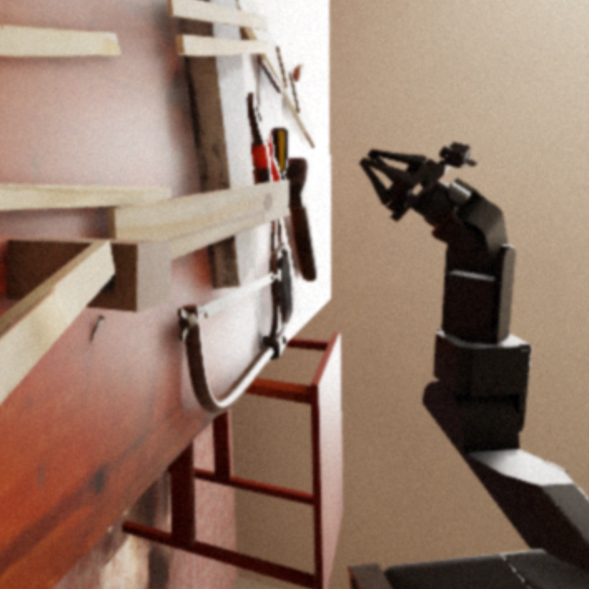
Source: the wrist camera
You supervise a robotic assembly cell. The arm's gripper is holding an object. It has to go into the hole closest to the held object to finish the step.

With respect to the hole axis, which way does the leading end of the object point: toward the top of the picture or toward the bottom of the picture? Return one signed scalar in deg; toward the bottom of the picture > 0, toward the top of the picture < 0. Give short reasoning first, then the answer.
Leading end at [106, 256]
50 mm back along its center line: [63, 299]
If it were straight, that would be at [43, 263]
The difference has a component of 37.9 px toward the bottom of the picture
At about 2.67 px/mm, that's 37.9 / 2.67 = 14.2 mm
Its tail end leans asin(14.2 / 50) = 16° that way, so its leading end points toward the top of the picture
Answer: -16

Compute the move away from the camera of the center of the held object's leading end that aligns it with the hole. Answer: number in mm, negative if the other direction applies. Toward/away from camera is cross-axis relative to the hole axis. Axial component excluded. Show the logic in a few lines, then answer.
Leading end at [106, 256], hole at [106, 274]
Gap along the axis ≈ 15.0 mm
Pushed straight in, it lands at [121, 254]
Its miss has a component of 17.2 px nearer to the camera
Scale that way ≈ 1.85 px/mm
Offset = 17.2 / 1.85 = 9.3 mm
Answer: 9.3

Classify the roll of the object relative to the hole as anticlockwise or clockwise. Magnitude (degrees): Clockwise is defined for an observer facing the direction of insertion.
anticlockwise, 4°

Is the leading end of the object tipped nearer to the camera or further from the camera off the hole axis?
further

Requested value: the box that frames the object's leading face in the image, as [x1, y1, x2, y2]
[96, 238, 115, 273]

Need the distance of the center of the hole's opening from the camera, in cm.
27.4 cm

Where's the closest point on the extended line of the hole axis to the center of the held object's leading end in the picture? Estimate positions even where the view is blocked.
[91, 277]
